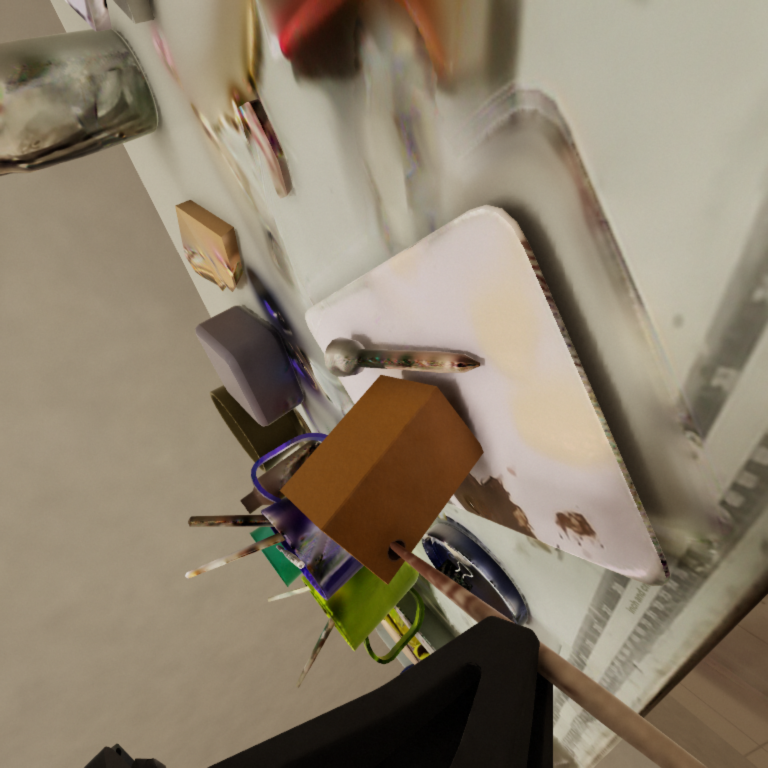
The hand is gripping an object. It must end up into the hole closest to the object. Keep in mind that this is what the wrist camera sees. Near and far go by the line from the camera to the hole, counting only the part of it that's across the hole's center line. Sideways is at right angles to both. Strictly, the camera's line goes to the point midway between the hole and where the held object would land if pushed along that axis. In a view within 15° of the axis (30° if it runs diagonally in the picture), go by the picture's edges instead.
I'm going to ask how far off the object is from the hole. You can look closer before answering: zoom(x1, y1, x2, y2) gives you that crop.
zoom(330, 500, 430, 600)
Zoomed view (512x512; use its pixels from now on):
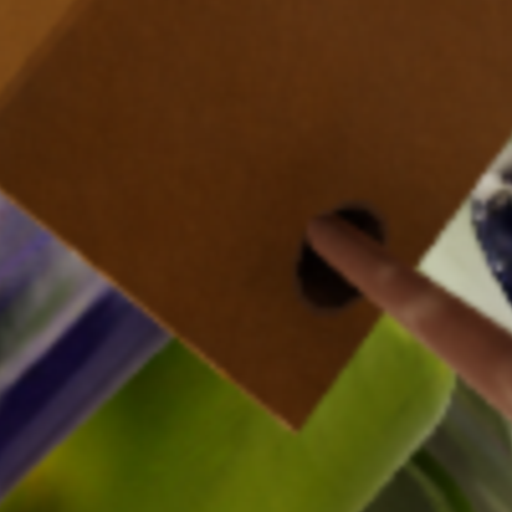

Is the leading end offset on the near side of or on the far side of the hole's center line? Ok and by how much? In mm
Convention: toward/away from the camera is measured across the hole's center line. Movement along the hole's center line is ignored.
Near side, 5.7 mm

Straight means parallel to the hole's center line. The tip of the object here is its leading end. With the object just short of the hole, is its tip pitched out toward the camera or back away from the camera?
Back away from the camera

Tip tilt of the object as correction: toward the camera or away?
As correction, the tip should be tilted 12° toward the camera.

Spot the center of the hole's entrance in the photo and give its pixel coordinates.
x=341, y=257

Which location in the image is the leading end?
x=316, y=225

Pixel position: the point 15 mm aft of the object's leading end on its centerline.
x=403, y=292

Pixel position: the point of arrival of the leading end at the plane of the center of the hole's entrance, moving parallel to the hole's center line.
x=305, y=217

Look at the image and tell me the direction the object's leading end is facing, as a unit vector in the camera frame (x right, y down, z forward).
[-0.41, 0.00, 0.91]
